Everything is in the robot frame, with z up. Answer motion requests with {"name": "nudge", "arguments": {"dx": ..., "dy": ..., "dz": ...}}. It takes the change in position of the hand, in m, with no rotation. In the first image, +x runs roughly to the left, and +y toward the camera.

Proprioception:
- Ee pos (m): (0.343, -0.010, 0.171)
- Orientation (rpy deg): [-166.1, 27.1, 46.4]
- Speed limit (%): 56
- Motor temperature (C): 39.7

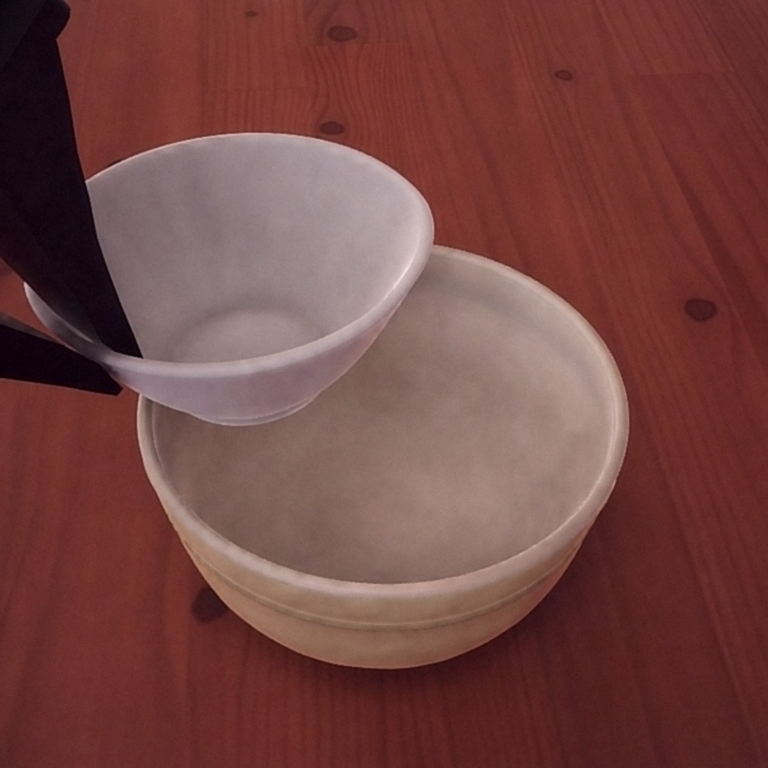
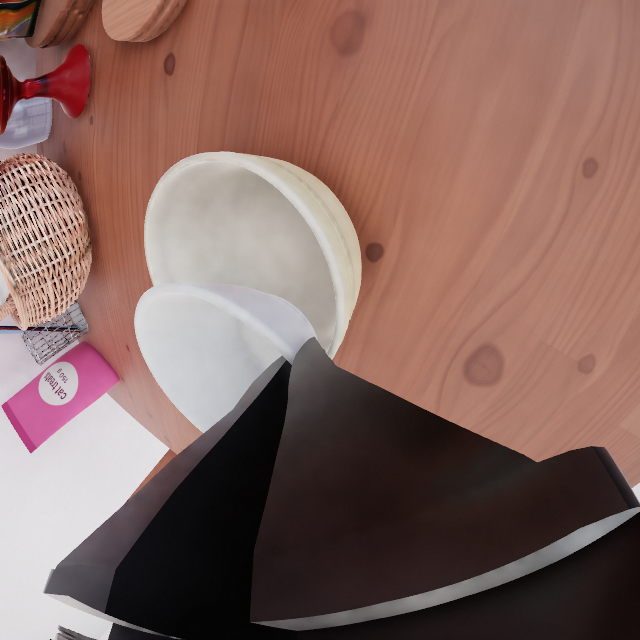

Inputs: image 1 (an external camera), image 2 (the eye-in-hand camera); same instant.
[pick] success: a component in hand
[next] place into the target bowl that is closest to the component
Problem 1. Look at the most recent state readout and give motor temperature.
39.7 C
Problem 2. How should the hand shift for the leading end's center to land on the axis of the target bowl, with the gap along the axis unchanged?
{"name": "nudge", "arguments": {"dx": -0.031, "dy": 0.010, "dz": 0.000}}
